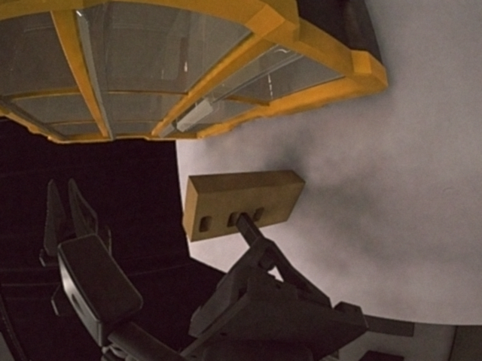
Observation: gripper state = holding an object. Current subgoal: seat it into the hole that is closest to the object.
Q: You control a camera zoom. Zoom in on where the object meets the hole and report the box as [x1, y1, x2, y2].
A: [190, 170, 290, 270]
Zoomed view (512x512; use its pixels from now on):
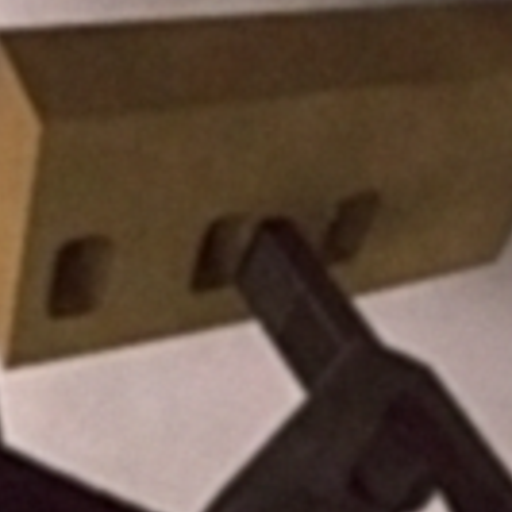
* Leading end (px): x=259, y=248
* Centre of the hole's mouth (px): x=222, y=254
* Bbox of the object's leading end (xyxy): [229, 211, 289, 282]
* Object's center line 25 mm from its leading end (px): x=325, y=343
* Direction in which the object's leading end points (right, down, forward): [-0.46, -0.57, 0.68]
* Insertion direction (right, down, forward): [-0.46, -0.57, 0.68]
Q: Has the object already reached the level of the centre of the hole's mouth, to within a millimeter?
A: Yes
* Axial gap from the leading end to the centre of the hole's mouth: 0.2 mm
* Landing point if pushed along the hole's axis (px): x=258, y=247
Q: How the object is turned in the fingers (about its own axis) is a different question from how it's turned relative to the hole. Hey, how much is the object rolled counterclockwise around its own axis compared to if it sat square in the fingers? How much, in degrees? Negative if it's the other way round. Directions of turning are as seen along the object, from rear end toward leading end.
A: 10.8
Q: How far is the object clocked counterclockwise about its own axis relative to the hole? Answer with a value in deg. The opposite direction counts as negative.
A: -5.4
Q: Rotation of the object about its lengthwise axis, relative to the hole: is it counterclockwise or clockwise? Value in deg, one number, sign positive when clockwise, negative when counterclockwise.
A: 5.4
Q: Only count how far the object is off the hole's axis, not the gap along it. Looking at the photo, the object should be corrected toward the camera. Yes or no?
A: Yes
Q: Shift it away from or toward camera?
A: Toward
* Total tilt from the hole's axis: 0.4 degrees
